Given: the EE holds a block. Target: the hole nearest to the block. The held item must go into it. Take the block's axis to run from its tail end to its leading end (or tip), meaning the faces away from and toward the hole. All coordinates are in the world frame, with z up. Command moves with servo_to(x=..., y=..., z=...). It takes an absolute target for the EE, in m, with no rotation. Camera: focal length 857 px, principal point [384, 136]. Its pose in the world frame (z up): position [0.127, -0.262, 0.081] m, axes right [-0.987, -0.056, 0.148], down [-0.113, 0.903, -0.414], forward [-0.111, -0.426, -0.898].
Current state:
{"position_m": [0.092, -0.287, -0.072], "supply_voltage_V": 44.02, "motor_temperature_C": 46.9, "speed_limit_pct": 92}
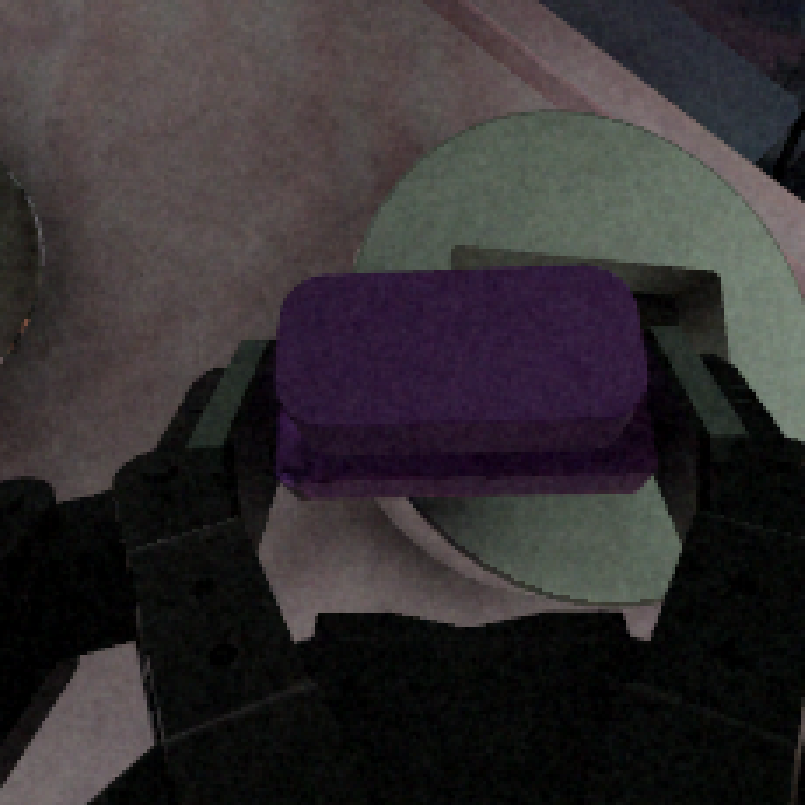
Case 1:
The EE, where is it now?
[0.092, -0.287, -0.072]
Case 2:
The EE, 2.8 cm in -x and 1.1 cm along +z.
servo_to(x=0.064, y=-0.287, z=-0.061)
